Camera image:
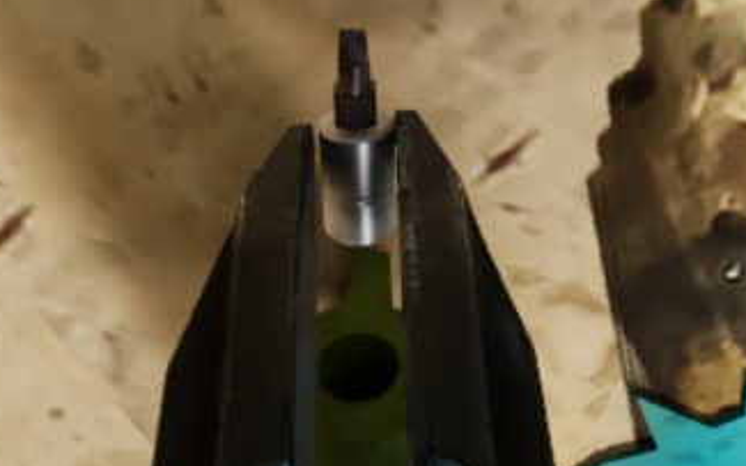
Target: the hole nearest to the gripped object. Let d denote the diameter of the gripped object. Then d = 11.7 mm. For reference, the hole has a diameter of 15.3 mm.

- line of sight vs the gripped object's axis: 52 deg
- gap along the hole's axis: 0.0339 m
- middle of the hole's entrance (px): (358, 365)
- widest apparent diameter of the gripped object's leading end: 72 px
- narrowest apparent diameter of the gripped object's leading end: 45 px
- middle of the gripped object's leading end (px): (360, 224)
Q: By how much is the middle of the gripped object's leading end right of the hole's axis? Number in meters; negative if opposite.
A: 0.0017
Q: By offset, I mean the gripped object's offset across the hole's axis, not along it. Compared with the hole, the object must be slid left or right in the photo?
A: Left
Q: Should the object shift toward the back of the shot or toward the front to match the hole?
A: Toward the back
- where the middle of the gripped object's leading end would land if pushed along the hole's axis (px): (368, 378)
